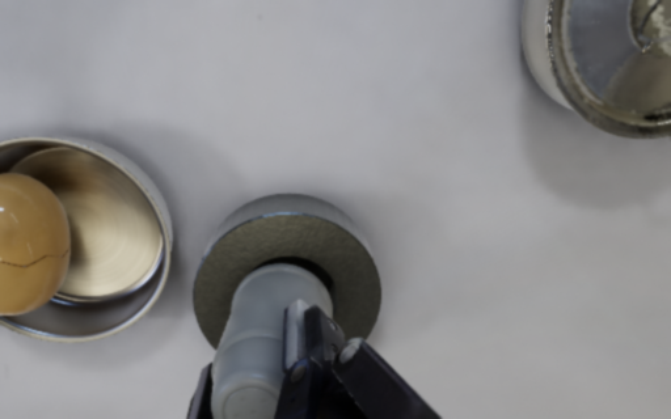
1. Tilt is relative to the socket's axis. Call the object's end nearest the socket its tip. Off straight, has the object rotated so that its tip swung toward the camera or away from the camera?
Away from the camera
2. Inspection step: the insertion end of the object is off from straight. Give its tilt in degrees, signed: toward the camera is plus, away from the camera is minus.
-3°
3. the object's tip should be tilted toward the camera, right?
yes
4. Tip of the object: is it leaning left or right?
Right.
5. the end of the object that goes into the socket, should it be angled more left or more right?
left
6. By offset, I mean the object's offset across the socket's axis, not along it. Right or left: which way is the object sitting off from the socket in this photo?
left
